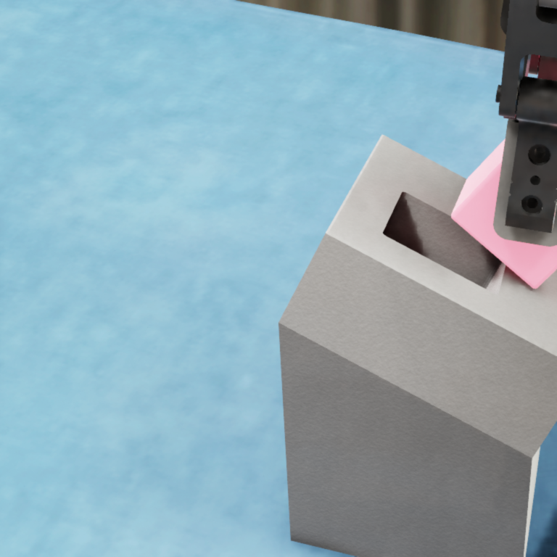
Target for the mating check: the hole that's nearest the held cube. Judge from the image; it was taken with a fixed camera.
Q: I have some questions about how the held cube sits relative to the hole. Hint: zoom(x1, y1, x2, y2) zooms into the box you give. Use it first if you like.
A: zoom(257, 100, 557, 400)
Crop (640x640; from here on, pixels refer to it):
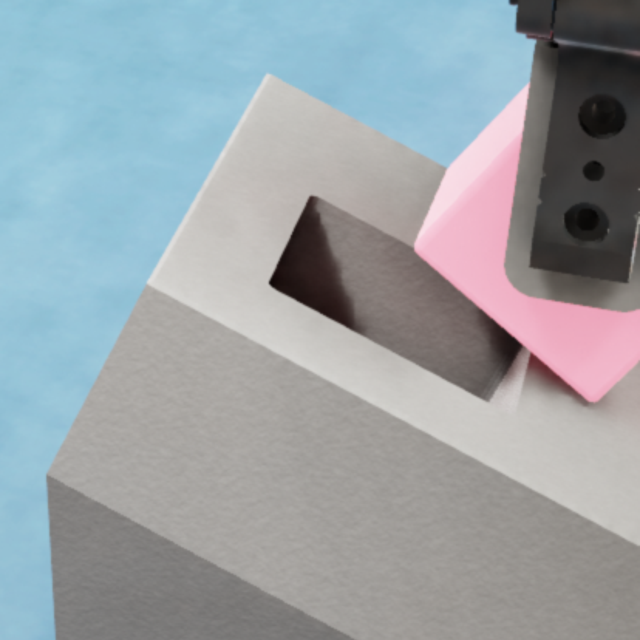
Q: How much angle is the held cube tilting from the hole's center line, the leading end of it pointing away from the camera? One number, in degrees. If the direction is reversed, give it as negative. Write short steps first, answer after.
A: Leading end at x=516, y=285
10 mm back along its center line: x=560, y=240
If it were straight, that would be at x=548, y=231
The difference has a component of 0.0 px farther from the camera
At about 2.27 px/mm, that's 0.0 / 2.27 = 0.0 mm
Its tail end leans asin(0.0 / 10) = 0° that way
Final answer: 0
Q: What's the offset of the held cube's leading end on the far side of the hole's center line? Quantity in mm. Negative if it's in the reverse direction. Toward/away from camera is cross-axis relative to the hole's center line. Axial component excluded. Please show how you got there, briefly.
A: Leading end at x=516, y=285, hole at x=408, y=300
Gap along the axis ≈ 4.8 mm
Pushed straight in, it lands at x=501, y=311
Its miss has a component of 36.6 px farther from the camera
Scale that way ≈ 2.47 px/mm
Offset = 36.6 / 2.47 = 14.8 mm
Final answer: 14.8
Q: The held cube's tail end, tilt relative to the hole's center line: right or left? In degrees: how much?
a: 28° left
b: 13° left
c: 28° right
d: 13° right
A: d
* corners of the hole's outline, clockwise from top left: x=310, y=193, x=540, y=314, x=514, y=416, x=267, y=285
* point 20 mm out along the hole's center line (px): x=472, y=190
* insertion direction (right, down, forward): [-0.41, 0.79, 0.45]
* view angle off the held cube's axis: 70°
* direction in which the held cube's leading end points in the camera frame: [-0.60, 0.66, 0.46]
